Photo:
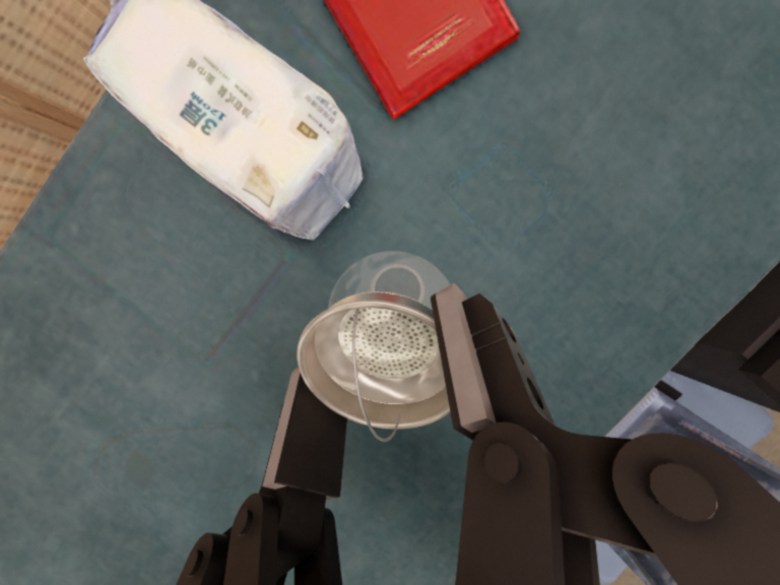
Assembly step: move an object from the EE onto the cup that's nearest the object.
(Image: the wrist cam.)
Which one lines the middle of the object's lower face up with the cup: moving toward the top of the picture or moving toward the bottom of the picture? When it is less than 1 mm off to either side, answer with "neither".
neither
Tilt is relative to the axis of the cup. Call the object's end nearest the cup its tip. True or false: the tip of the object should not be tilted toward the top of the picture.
True
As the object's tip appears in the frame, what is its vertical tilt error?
Tip tilted up
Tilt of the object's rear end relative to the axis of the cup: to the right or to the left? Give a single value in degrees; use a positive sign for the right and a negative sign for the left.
-6
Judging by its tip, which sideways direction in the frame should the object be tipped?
Left
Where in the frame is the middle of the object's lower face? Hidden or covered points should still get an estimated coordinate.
(387, 341)
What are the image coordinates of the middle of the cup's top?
(392, 317)
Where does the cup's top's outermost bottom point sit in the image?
(392, 381)
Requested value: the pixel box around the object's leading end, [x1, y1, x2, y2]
[331, 292, 446, 382]
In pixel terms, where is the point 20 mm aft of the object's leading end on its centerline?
(376, 387)
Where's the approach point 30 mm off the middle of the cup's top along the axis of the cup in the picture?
(389, 330)
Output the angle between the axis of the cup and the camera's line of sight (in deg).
10
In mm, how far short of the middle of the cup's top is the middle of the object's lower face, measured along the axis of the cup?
Hard to tell when looking along the axis: probably 39 to 54 mm. A look from the side would settle it.
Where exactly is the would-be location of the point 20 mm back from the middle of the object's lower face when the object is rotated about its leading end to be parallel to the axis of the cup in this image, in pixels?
(383, 360)
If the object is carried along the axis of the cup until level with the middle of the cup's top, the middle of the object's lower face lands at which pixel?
(391, 318)
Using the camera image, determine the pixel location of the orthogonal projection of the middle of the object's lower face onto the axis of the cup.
(388, 340)
